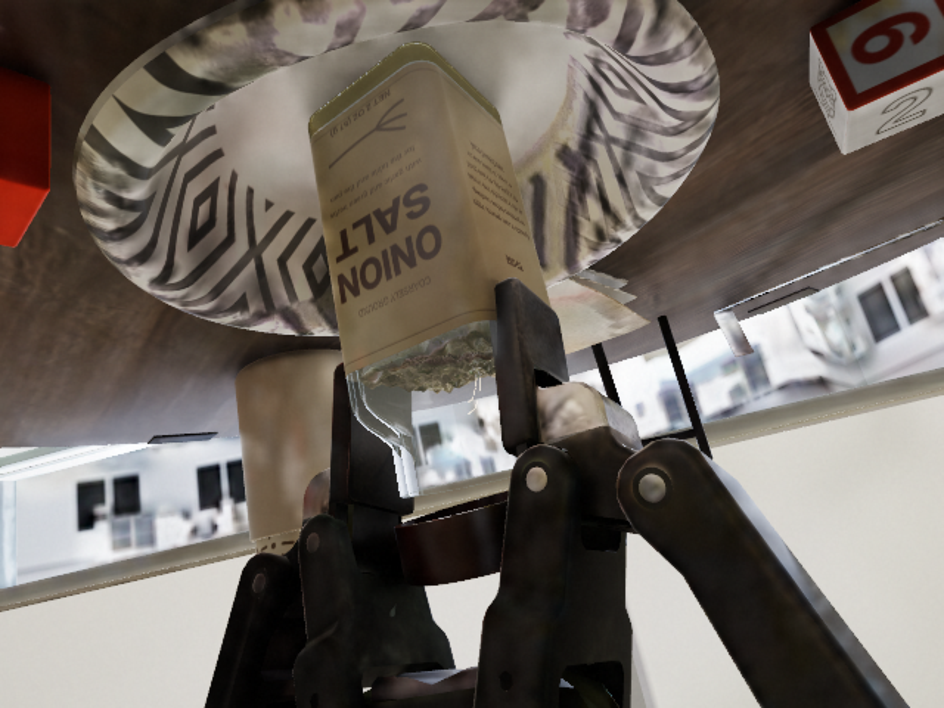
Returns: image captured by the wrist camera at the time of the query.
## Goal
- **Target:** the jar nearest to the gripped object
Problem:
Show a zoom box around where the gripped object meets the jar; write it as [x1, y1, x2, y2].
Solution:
[370, 390, 660, 680]
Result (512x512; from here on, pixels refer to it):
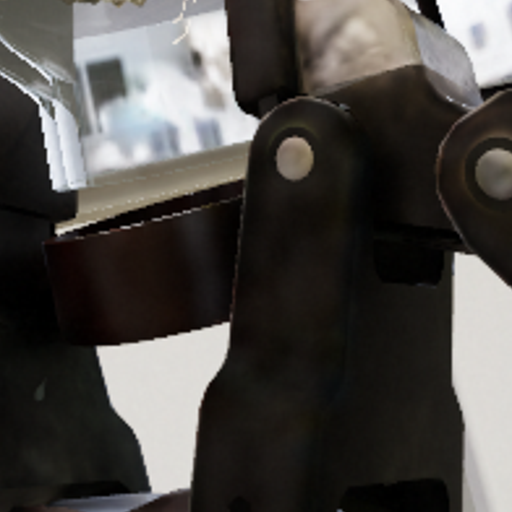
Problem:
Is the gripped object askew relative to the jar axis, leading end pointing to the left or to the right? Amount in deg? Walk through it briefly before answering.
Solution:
Leading end at [206, 195]
10 mm back along its center line: [227, 273]
If it were straight, that would be at [223, 274]
The difference has a component of 4.2 px to the right
At about 7.79 px/mm, that's 4.2 / 7.79 = 0.5 mm
Its tail end leans asin(0.5 / 10) = 3° that way, so its leading end points to the left
Answer: 3° left
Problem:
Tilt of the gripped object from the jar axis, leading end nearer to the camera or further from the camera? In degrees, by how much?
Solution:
4° nearer
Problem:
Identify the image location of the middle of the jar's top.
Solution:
[200, 159]
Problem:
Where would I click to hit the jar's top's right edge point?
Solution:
[344, 127]
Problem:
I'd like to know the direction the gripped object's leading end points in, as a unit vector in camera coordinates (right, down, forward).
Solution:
[-0.26, -0.94, 0.20]
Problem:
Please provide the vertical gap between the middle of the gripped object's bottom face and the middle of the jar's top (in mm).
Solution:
4.7
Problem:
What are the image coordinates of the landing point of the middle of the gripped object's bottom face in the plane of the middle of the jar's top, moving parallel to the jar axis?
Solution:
[198, 160]
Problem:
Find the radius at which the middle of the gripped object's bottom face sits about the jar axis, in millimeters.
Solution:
1.6
